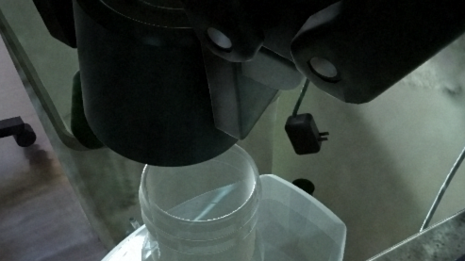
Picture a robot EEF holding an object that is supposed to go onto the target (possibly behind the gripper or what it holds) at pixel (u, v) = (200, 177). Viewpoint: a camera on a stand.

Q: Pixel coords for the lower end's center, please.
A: (169, 103)

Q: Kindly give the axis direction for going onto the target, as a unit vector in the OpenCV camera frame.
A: [-0.07, 0.66, 0.75]

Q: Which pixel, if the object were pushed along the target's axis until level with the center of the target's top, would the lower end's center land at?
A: (176, 183)

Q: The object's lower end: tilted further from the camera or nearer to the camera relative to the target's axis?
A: Further

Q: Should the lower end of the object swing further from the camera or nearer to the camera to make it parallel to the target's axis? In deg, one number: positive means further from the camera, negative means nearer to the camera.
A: -5

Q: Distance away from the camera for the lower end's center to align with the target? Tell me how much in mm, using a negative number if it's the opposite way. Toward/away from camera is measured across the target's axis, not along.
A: +1.8

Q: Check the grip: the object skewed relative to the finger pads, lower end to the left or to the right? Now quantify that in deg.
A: 0°

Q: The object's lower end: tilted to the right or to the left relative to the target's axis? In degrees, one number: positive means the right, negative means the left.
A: -5
